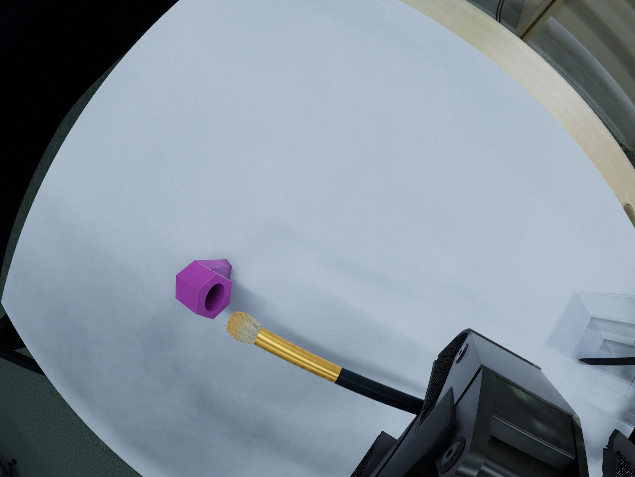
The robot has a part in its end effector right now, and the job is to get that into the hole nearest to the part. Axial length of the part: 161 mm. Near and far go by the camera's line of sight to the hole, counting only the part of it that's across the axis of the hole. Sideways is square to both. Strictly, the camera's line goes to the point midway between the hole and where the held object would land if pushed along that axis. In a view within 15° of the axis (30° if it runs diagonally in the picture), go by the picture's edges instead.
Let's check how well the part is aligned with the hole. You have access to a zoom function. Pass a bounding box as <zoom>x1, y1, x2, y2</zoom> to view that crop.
<zoom>180, 270, 330, 420</zoom>
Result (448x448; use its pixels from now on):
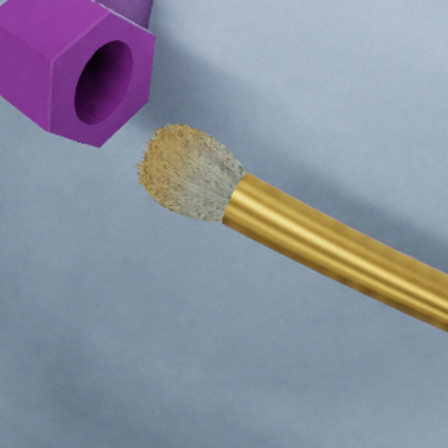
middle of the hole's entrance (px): (104, 83)
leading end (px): (144, 145)
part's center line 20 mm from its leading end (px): (264, 212)
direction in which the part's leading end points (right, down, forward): [-0.90, -0.40, 0.17]
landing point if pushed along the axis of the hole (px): (88, 107)

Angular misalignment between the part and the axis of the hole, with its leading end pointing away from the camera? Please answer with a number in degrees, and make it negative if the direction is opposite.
-19

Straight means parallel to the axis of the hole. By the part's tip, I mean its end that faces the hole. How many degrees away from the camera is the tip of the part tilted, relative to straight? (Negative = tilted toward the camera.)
-19°
